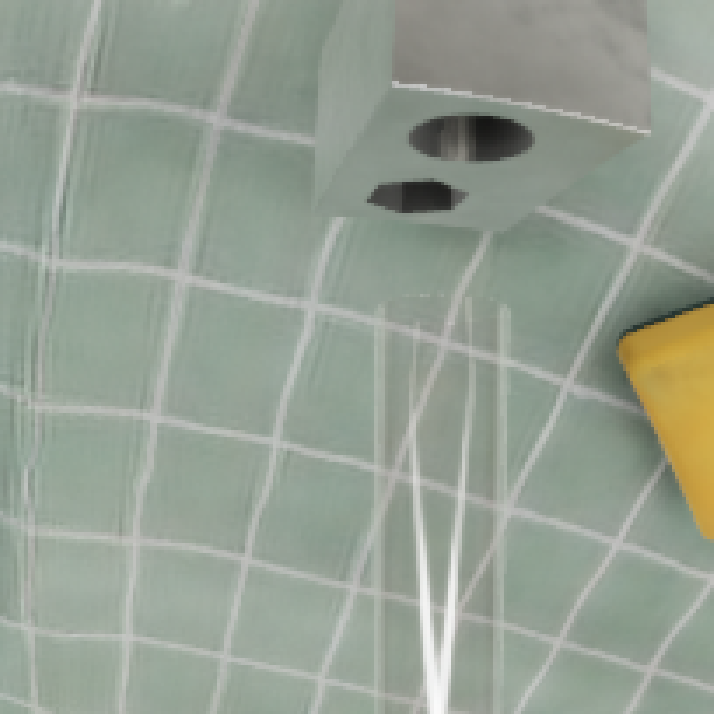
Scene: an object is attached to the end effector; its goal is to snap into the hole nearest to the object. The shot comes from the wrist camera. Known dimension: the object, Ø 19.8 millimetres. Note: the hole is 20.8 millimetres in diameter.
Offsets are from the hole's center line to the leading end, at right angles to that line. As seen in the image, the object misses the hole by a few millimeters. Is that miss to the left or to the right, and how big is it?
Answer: To the left, 4 mm
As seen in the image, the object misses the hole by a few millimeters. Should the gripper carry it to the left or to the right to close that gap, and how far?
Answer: To the right, 4 mm
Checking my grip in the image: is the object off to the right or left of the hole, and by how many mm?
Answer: Left, 4 mm
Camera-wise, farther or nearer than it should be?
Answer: Nearer
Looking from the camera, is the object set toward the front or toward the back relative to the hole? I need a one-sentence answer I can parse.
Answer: It is set toward the front.
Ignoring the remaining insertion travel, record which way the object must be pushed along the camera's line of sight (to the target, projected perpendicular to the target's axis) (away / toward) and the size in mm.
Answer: Away, 10 mm
